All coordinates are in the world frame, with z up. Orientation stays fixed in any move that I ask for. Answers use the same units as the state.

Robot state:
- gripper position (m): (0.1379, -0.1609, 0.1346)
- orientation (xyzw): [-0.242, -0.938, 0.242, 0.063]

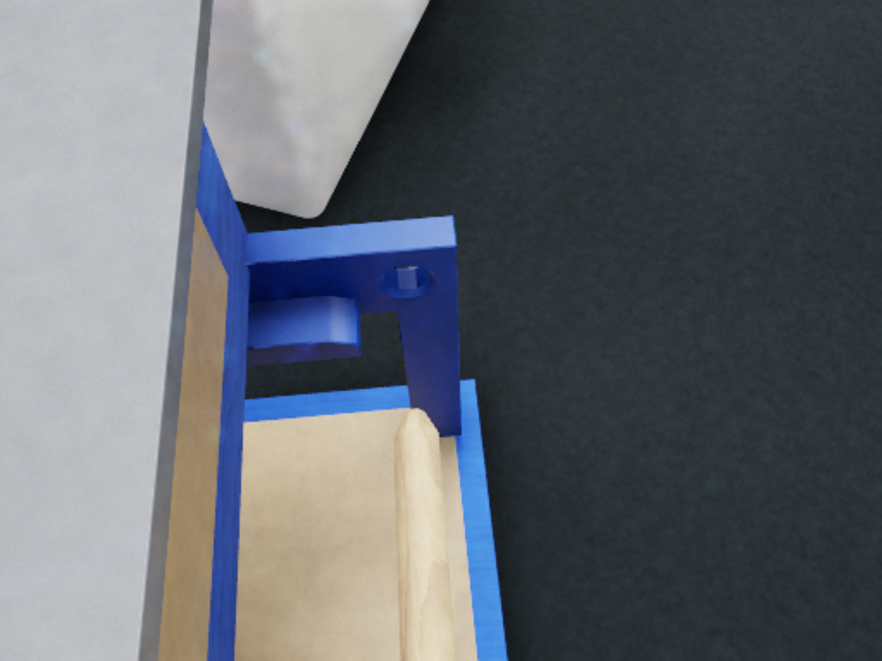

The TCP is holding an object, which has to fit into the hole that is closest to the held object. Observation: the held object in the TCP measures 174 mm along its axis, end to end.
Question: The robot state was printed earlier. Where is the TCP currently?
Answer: (0.1379, -0.1609, 0.1346)
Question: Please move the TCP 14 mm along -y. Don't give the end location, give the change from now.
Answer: (0.0000, -0.0140, 0.0000)
